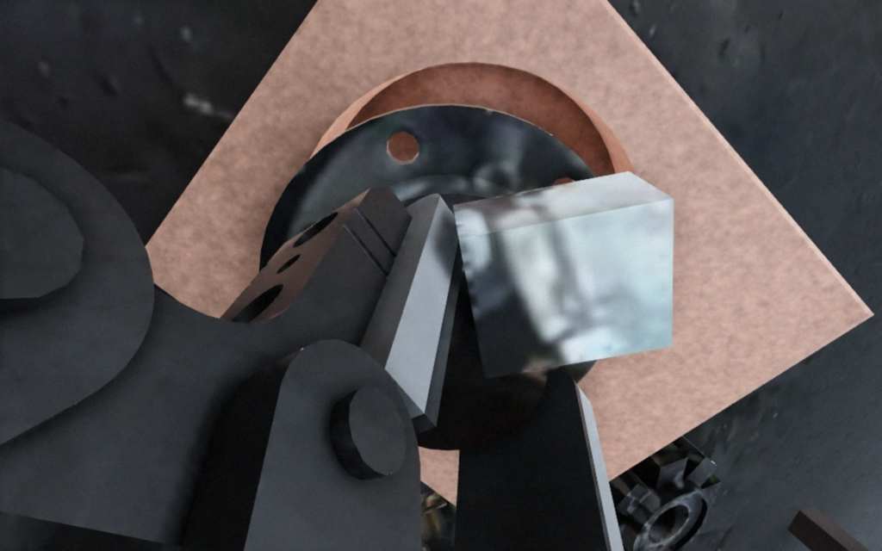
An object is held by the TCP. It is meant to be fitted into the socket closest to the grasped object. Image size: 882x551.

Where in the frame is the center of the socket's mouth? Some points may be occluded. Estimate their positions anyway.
[465, 251]

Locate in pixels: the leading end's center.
[444, 287]

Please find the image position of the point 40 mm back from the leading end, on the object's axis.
[455, 428]

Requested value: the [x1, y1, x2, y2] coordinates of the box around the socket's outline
[294, 63, 645, 392]

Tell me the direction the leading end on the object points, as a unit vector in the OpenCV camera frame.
[-0.03, -0.42, 0.91]

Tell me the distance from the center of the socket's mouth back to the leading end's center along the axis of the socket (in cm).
0.98 cm

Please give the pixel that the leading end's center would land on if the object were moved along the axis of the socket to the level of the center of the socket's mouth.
[447, 268]

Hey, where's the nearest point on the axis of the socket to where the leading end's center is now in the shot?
[463, 269]

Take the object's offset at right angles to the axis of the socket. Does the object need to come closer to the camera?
Yes.

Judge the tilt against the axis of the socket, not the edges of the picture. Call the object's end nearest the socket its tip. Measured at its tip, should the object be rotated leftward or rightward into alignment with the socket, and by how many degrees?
Rightward, 6°

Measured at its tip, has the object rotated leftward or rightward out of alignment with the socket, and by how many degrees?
Leftward, 6°
